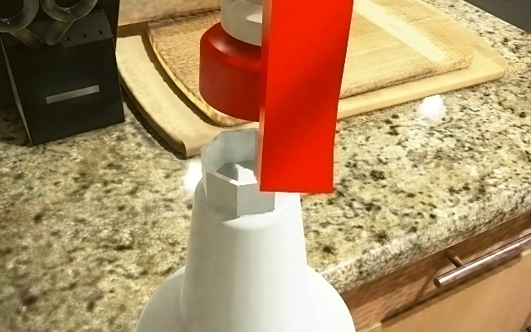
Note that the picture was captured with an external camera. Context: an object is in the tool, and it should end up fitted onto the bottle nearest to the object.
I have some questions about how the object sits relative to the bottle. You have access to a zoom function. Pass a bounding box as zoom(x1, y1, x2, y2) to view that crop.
zoom(160, 0, 430, 270)
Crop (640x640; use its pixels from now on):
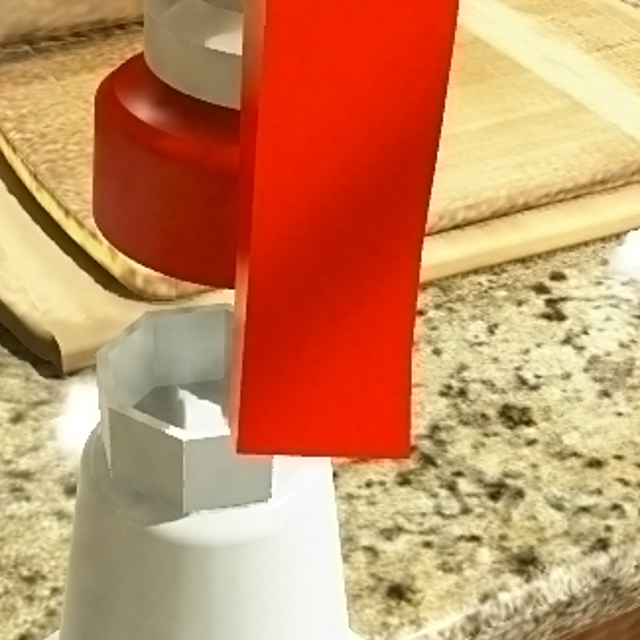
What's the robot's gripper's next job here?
Tilt the object's tail end 4° left and 2° toward the camera, pivoting on its leading end. Shift the object 3.4 mm left and 3.2 mm toward the camera. Then guide it straight on.
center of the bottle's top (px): [206, 366]
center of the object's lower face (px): [237, 213]
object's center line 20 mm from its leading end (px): [253, 45]
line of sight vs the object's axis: 61°
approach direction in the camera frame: [-0.03, 0.78, 0.63]
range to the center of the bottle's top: 16.2 cm
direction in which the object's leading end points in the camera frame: [-0.09, 0.80, 0.59]
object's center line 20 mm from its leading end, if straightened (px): [241, 47]
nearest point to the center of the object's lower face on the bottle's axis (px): [207, 227]
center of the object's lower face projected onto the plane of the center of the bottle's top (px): [234, 351]
